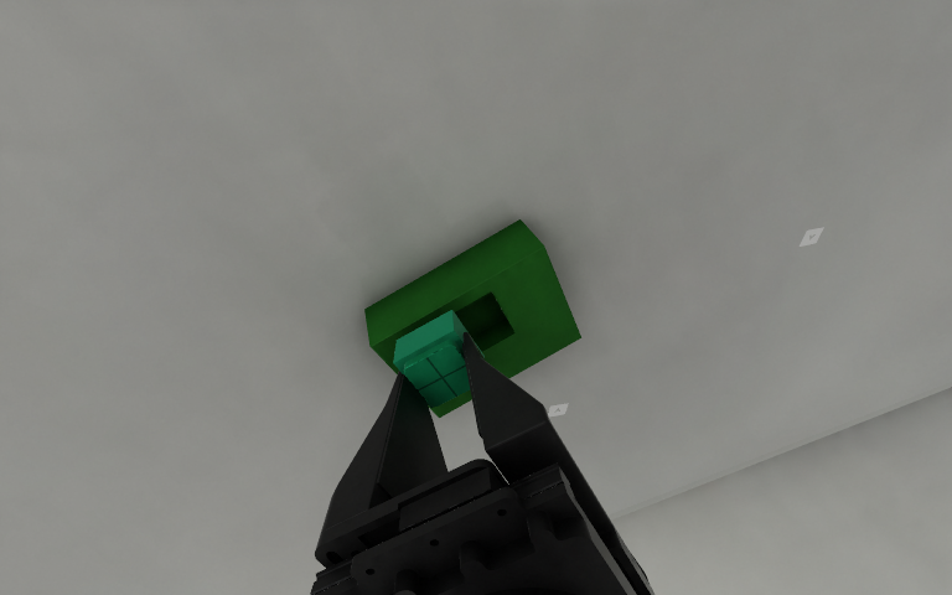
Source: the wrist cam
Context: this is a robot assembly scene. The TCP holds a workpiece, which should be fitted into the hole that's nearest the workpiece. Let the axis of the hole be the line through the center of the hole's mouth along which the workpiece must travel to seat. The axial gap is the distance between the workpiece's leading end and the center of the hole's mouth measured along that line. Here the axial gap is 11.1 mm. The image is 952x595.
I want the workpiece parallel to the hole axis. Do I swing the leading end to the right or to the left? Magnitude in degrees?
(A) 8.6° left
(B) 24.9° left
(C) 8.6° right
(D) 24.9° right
A
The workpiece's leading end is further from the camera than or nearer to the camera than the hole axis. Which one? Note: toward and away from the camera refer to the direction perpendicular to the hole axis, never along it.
Nearer
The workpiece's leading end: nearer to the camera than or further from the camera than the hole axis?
Nearer
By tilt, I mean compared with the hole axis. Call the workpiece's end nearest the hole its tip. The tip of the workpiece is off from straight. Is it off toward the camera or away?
away
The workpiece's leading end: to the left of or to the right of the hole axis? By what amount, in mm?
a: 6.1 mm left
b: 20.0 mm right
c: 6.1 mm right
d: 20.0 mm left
d
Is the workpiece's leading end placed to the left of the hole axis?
Yes
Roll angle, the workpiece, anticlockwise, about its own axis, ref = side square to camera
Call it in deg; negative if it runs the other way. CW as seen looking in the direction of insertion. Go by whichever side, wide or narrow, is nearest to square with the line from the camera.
30.1
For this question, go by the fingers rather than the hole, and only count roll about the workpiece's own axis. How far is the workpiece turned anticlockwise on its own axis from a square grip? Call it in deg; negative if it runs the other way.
0.9
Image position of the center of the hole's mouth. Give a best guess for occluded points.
[475, 329]
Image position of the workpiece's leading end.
[441, 348]
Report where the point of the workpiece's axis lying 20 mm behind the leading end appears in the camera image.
[442, 372]
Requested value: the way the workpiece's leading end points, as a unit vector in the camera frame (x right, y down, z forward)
[-0.09, -0.45, 0.89]
